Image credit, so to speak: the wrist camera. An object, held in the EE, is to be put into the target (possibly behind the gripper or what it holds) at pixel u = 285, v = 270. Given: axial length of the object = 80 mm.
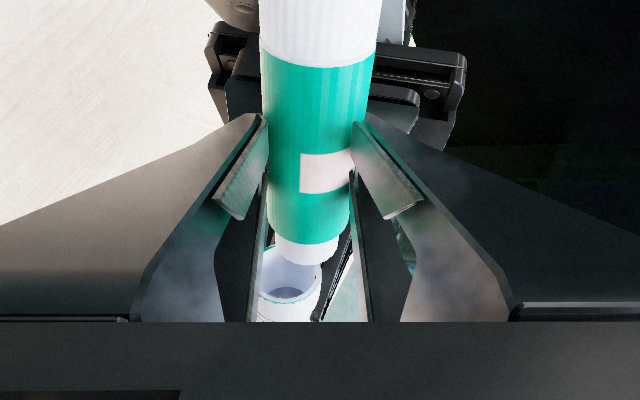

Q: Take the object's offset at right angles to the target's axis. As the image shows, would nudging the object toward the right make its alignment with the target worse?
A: Yes
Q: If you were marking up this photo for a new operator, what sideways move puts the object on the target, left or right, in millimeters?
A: Left, 6.8 mm
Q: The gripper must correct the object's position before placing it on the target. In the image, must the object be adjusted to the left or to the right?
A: To the left
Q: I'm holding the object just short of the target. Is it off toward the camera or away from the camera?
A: It's off away from the camera.
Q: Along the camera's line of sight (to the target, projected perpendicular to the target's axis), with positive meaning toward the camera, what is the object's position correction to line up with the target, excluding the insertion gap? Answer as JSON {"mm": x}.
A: {"mm": 2.0}
